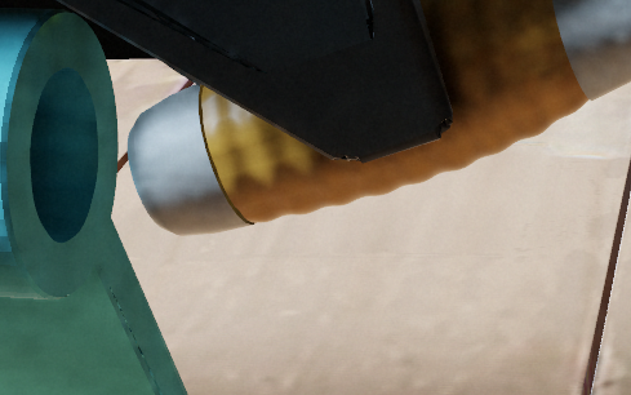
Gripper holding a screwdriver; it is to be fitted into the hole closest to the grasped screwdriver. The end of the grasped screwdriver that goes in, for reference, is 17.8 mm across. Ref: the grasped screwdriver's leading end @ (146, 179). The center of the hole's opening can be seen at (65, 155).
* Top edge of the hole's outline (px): (68, 67)
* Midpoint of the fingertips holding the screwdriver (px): (352, 156)
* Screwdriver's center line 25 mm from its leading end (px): (363, 108)
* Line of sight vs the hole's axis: 67°
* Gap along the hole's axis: 10 mm
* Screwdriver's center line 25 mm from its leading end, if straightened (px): (372, 188)
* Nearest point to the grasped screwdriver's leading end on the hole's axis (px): (148, 158)
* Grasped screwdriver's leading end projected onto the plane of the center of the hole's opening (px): (62, 176)
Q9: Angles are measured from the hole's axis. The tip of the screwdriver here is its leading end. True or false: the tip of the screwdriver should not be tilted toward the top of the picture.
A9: False
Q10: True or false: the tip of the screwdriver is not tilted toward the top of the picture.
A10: True
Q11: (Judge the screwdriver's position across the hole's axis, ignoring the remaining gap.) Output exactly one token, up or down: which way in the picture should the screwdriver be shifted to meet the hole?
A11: up
